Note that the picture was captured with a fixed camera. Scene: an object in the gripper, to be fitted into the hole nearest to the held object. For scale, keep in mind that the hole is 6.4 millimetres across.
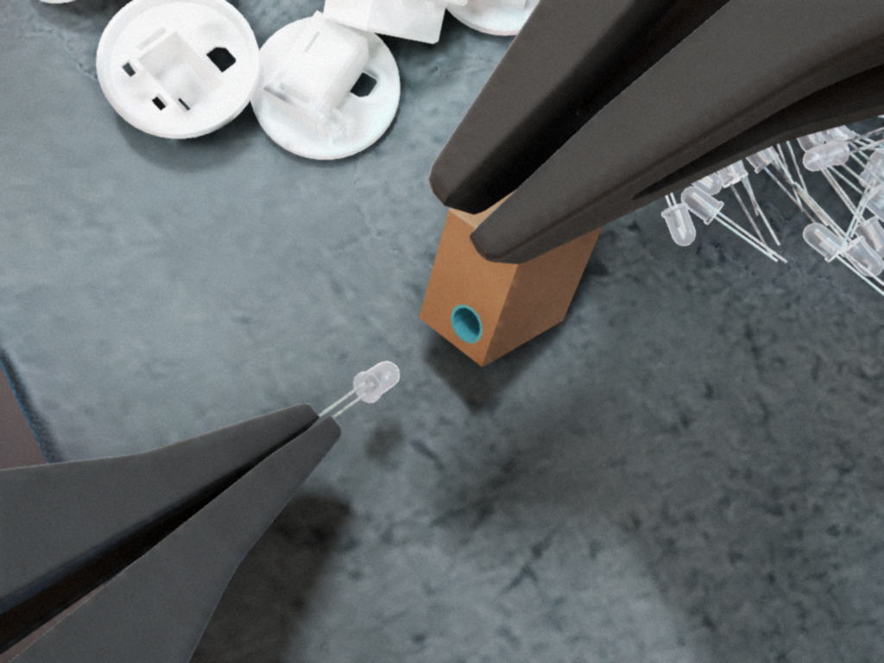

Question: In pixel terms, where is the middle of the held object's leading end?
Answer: [393, 369]
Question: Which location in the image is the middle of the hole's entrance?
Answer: [466, 324]
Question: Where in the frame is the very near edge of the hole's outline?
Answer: [477, 318]
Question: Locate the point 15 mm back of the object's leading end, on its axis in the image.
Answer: [342, 403]
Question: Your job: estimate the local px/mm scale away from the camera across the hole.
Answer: 3.8
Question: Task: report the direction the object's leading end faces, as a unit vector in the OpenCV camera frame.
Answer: [0.53, -0.35, 0.78]
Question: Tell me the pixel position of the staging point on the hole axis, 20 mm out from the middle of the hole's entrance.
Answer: [389, 363]
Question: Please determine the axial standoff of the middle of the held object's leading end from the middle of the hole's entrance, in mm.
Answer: 12.4
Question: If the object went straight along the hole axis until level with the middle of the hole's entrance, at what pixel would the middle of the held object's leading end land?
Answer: [438, 345]
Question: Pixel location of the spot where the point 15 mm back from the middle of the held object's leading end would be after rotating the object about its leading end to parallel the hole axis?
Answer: [331, 401]
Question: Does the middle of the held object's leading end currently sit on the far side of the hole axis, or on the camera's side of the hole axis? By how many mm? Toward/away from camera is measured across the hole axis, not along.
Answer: 9.6 mm to the far side
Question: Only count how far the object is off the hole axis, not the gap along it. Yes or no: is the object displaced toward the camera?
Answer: No
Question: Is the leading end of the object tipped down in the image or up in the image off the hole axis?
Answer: Up
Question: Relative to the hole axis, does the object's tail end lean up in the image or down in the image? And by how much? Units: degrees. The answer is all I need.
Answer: 4° down
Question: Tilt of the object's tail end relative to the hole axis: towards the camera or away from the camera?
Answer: Towards
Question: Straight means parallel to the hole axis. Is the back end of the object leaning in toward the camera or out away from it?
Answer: toward
